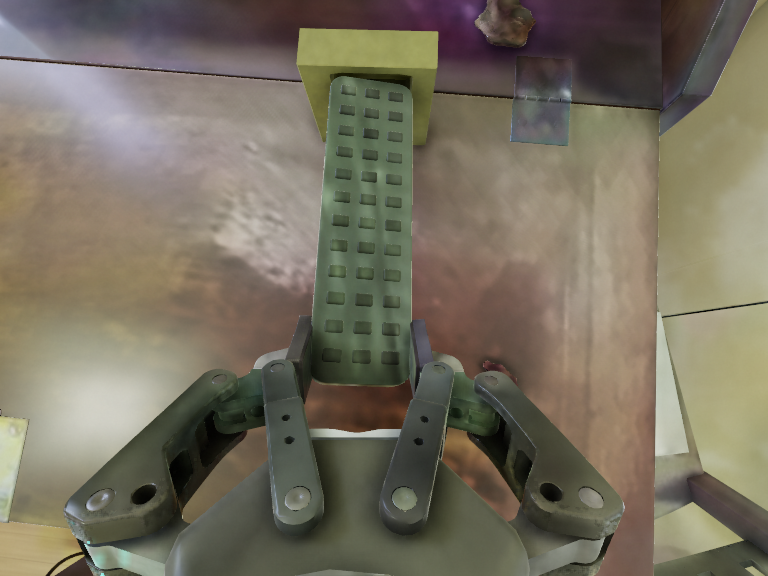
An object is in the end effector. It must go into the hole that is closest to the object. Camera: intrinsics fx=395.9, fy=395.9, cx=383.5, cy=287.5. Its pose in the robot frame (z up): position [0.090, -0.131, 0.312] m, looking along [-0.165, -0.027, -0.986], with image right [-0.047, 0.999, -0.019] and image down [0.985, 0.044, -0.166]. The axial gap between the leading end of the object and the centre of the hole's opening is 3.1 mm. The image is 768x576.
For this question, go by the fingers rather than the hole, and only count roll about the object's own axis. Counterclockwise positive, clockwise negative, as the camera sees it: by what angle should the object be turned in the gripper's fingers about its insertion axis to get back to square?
7.5°
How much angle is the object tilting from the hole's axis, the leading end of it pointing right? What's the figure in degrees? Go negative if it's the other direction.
-0.8
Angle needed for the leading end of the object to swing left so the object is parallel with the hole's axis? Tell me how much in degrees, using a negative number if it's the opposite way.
-0.8
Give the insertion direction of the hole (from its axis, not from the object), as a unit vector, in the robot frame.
[-1.00, 0.00, 0.00]
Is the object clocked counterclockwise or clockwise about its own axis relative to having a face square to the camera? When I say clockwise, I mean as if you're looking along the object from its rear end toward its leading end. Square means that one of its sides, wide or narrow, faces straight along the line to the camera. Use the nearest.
Clockwise
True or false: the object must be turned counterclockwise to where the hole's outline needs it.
True
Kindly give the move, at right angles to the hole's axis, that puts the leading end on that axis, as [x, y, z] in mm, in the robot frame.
[0.0, 0.4, 0.2]
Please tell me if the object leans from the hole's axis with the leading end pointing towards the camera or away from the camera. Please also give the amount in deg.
Away, 7.5 degrees
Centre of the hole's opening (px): (371, 86)
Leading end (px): (370, 91)
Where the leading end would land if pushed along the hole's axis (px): (371, 86)
